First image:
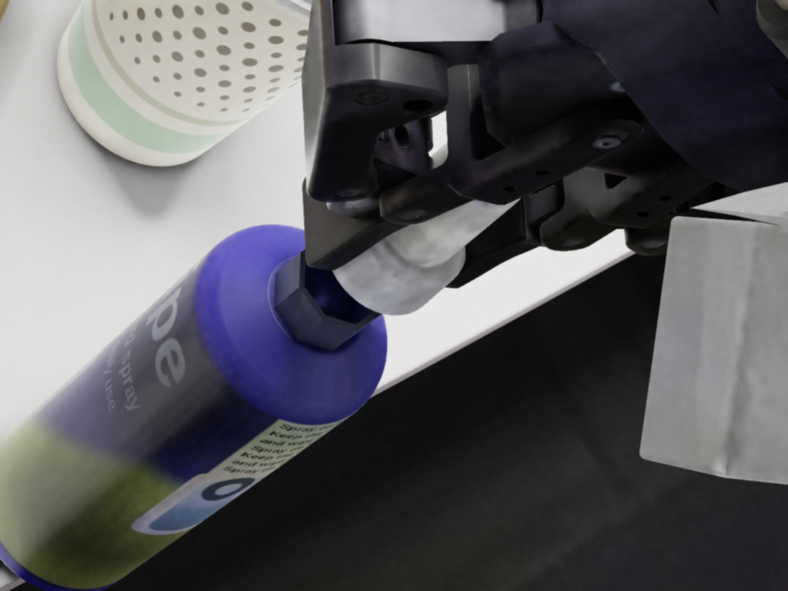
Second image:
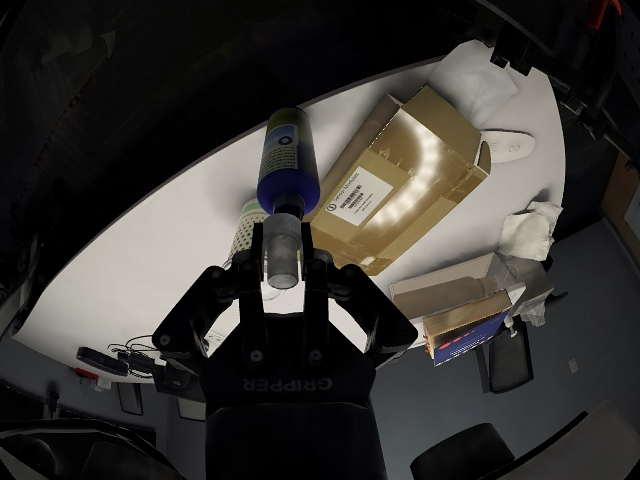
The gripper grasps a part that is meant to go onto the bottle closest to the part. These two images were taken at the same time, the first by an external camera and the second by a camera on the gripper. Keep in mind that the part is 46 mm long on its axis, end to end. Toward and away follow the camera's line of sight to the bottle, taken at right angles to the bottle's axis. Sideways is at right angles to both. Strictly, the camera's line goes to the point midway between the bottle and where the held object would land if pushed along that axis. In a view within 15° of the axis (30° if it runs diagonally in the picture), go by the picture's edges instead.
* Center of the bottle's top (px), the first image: [341, 282]
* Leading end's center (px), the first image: [380, 257]
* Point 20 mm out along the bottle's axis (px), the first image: [387, 245]
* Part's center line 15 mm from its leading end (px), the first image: [414, 229]
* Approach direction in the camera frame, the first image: [-0.52, 0.41, 0.75]
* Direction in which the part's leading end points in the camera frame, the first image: [-0.51, 0.41, 0.76]
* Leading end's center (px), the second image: [281, 227]
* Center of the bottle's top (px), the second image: [288, 215]
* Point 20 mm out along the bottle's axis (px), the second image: [289, 235]
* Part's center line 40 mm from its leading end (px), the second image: [282, 274]
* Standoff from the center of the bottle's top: 9 mm
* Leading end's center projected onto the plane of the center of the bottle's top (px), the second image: [281, 217]
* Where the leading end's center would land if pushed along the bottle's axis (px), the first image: [359, 275]
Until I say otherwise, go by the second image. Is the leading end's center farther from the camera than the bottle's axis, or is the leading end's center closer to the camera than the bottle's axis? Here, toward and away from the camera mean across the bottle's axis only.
Farther
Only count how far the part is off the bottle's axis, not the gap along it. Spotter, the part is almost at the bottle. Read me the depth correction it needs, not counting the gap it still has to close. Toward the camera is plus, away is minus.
+3 mm
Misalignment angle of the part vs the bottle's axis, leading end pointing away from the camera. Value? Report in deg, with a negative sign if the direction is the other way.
0
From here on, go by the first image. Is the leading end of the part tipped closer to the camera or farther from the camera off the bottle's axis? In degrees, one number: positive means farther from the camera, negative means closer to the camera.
1
